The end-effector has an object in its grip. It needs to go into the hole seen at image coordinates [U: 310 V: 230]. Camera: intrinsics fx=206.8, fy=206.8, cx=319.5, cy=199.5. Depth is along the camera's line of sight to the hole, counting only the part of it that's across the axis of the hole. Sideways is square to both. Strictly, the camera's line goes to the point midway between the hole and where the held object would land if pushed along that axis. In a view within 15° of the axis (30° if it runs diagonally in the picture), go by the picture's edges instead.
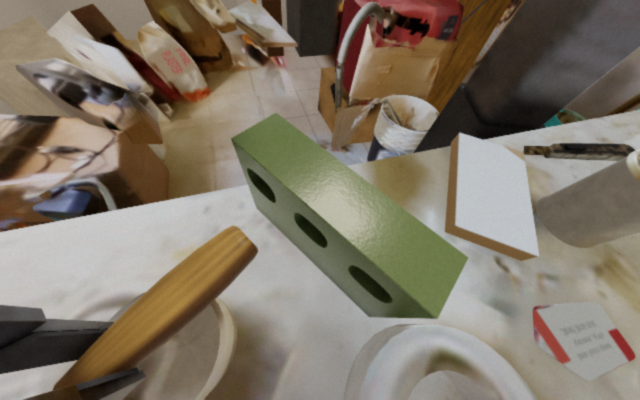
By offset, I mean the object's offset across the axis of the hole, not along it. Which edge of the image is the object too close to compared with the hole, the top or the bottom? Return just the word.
top
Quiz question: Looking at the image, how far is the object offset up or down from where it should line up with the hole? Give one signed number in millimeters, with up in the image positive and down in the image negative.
+25 mm
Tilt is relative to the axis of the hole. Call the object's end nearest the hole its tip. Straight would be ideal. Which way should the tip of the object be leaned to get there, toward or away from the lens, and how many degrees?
Away from the lens, 4°
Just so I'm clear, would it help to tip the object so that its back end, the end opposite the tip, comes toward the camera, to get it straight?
Yes
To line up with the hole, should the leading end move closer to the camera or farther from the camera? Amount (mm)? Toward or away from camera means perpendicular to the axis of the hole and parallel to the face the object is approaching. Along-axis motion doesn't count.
Hard to tell from this view: probably between 9 mm closer and 1 mm farther. A closer look or another angle would help.
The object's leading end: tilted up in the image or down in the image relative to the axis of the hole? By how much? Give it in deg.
1° up
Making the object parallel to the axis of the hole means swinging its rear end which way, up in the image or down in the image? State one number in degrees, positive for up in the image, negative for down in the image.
+1
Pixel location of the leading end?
[247, 237]
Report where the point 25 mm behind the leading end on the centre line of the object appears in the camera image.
[214, 266]
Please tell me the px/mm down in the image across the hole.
1.4
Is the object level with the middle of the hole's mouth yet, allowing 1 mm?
No
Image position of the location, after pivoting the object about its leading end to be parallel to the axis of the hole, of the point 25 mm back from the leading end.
[213, 266]
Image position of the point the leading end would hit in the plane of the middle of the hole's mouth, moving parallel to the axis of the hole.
[285, 205]
